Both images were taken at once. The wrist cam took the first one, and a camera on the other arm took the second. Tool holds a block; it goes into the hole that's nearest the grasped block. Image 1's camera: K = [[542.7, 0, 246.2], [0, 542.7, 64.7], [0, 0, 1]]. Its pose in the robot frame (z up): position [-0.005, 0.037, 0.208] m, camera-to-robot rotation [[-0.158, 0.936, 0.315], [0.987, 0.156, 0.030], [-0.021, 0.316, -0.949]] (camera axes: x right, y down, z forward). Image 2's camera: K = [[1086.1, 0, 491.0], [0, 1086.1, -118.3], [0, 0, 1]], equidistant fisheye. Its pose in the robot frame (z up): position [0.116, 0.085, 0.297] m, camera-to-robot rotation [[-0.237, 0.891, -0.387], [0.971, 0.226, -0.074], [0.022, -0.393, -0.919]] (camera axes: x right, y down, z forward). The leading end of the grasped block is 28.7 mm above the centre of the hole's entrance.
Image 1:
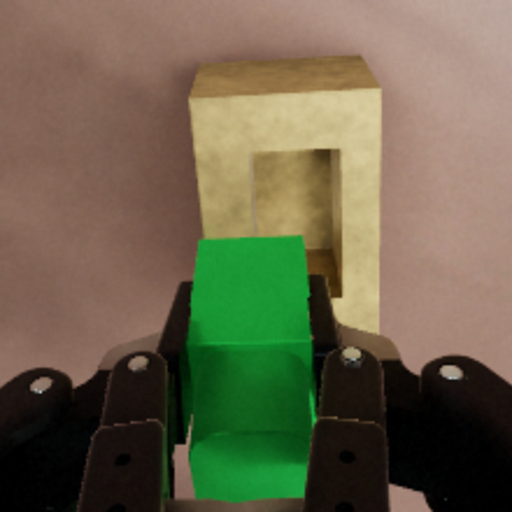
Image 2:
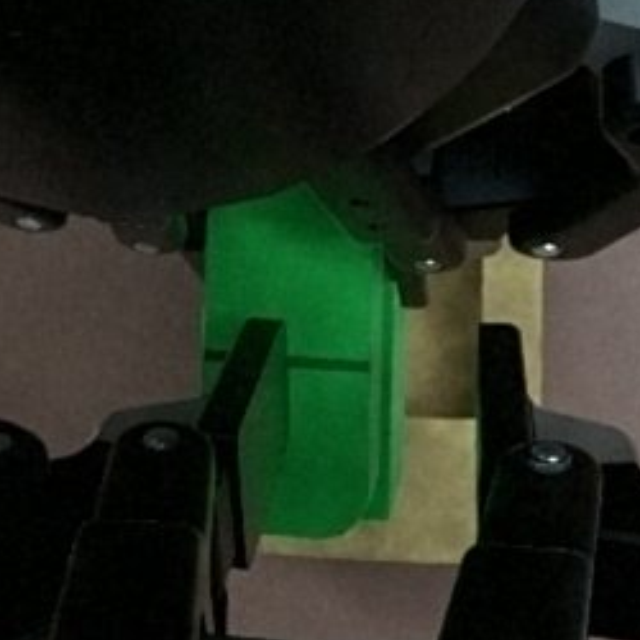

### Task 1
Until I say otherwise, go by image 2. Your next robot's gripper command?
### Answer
Tilt the block's rear end 5° up in the image, pivoting on its leading end. Shift the block 16 mm right and 11 mm up in the image. Then guide it straight in.
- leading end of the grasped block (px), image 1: (256, 313)
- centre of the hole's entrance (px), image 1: (297, 228)
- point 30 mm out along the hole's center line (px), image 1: (304, 286)
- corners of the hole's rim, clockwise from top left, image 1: (247, 152), (340, 147), (343, 297), (259, 301)
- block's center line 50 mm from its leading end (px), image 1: (256, 485)
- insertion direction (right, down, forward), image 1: [0.02, -0.32, 0.95]
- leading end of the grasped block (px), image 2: (330, 327)
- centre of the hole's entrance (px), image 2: (413, 284)
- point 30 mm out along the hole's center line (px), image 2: (406, 279)
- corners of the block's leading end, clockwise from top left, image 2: (261, 174), (410, 181), (402, 476), (252, 466)
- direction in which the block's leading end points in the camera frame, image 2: [-0.02, 0.30, 0.95]
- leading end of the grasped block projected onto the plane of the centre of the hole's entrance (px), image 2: (345, 327)
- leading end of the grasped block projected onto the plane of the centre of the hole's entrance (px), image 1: (256, 255)

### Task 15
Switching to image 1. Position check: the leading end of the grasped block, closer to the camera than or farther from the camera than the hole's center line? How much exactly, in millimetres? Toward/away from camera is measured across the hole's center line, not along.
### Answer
farther, 11 mm
